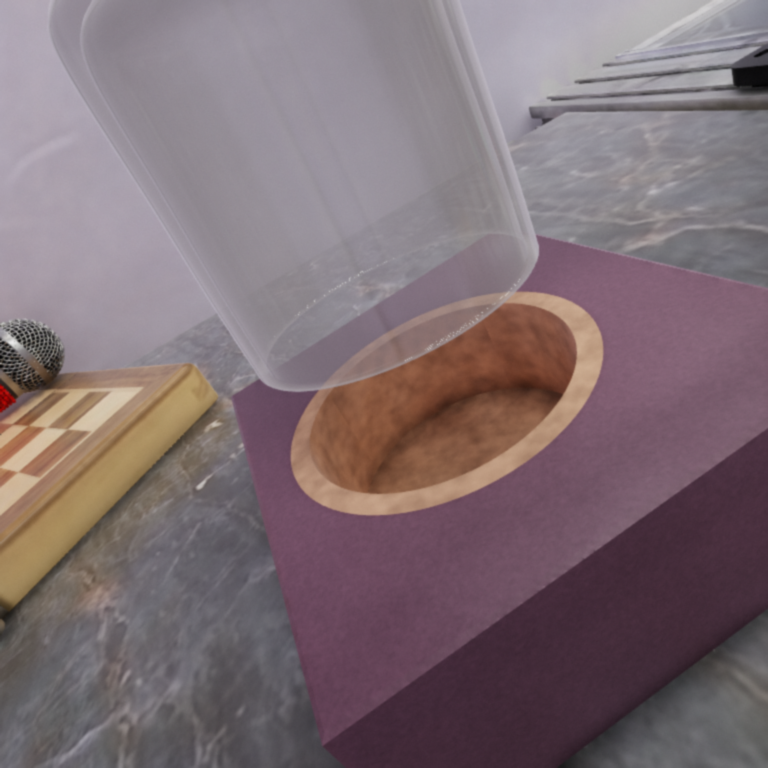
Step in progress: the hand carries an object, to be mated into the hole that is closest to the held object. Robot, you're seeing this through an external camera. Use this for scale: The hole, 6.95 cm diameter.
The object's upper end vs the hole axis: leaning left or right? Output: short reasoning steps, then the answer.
Bottom at [391, 302]
50 mm back along its center line: [283, 73]
If it were straight, that would be at [274, 77]
The difference has a component of 9.4 px right
At about 5.39 px/mm, that's 9.4 / 5.39 = 1.7 mm
Its upper end leans asin(1.7 / 50) = 2° that way, so its bottom points left
Answer: Right
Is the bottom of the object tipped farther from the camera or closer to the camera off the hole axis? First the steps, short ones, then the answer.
If it were straight, the object would be seen about 68° from end-on
It's seen about 71° from end-on
Its upper end leans 71 - 68 = 3° farther from the camera, so its bottom points closer to the camera
Answer: Closer
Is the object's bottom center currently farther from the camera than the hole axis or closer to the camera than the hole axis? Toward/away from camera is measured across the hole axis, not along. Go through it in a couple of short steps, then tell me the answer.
Bottom at [391, 302], hole at [433, 384]
Gap along the axis ≈ 24.1 mm
Pushed straight in, it lands at [433, 383]
Its miss has a component of 1.5 px farther from the camera
Scale that way ≈ 2.11 px/mm
Offset = 1.5 / 2.11 = 0.7 mm
Answer: Farther
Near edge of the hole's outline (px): [476, 468]
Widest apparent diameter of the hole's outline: 289 px
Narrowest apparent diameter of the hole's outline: 154 px
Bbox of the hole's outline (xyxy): [309, 303, 575, 493]
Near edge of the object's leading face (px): [421, 358]
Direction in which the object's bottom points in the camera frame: [0.41, 0.80, 0.43]
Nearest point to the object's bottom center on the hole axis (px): [390, 304]
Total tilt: 4 degrees
